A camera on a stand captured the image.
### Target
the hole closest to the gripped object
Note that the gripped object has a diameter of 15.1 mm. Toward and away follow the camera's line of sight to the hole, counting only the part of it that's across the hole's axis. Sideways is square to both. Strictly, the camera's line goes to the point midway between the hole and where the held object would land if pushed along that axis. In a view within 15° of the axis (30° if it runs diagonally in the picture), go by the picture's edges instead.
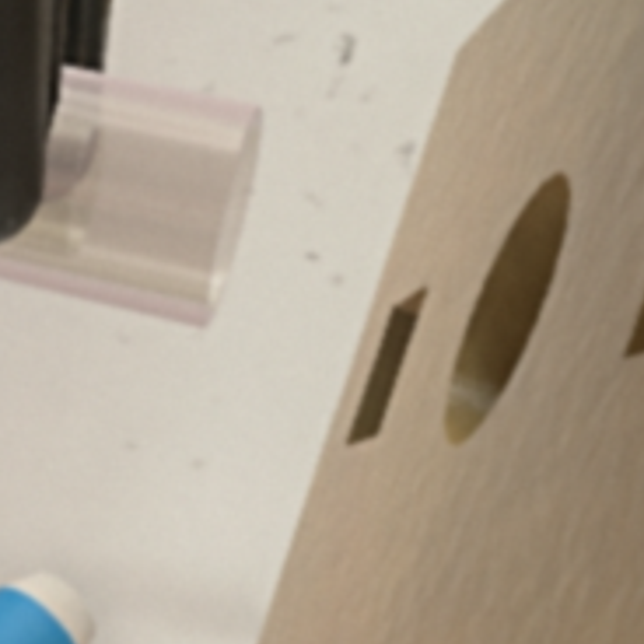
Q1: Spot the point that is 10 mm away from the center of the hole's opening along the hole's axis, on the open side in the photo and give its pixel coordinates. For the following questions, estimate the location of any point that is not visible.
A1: (368, 269)

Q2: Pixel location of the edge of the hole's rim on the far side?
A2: (475, 303)

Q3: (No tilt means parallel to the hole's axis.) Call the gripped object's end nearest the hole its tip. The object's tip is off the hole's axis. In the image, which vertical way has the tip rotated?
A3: Up

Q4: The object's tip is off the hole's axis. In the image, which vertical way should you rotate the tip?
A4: Down

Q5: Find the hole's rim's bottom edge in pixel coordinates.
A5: (450, 444)

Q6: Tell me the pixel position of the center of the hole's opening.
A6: (503, 312)

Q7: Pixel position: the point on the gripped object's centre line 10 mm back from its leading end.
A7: (95, 189)

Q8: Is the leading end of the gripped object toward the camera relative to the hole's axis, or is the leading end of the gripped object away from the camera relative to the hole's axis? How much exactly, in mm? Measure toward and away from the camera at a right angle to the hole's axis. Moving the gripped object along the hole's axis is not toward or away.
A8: 1.6 mm toward

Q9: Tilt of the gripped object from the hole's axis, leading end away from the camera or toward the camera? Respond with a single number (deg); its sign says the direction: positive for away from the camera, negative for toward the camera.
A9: -9.8

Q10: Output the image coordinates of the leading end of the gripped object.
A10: (233, 219)

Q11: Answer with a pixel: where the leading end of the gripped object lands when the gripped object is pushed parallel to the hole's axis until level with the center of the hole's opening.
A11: (510, 308)
